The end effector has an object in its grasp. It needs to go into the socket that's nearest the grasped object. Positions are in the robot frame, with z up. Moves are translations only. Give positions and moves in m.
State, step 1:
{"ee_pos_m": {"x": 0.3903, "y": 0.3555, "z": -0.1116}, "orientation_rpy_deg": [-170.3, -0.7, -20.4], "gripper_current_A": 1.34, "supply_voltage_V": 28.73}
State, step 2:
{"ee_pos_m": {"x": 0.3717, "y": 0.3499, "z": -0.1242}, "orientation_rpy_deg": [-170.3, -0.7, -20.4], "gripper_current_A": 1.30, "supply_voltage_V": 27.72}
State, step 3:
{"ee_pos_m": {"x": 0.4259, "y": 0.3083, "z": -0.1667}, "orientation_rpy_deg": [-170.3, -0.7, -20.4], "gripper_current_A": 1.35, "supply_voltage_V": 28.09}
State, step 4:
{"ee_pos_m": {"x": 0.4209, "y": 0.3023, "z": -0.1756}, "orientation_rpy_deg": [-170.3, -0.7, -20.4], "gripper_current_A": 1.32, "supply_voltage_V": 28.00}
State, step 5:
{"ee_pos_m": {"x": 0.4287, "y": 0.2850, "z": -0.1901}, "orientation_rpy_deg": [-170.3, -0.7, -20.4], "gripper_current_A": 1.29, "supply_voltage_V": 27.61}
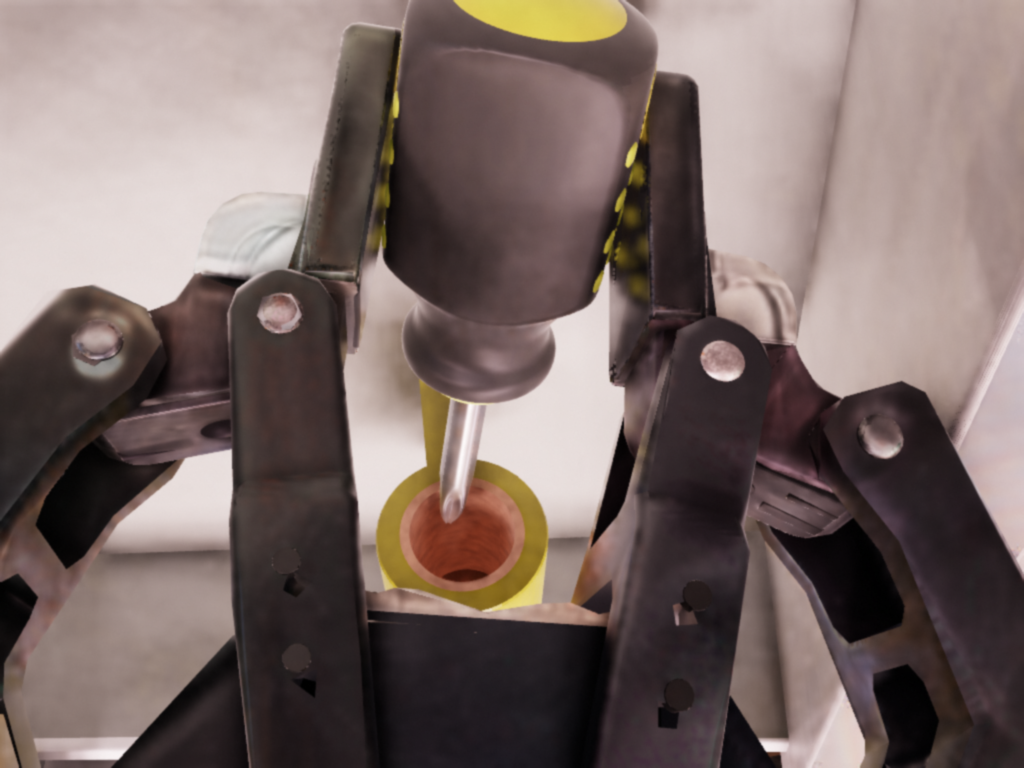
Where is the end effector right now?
{"x": 0.4287, "y": 0.2850, "z": -0.1901}
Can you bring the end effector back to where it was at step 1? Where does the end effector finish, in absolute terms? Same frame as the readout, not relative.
{"x": 0.3903, "y": 0.3555, "z": -0.1116}
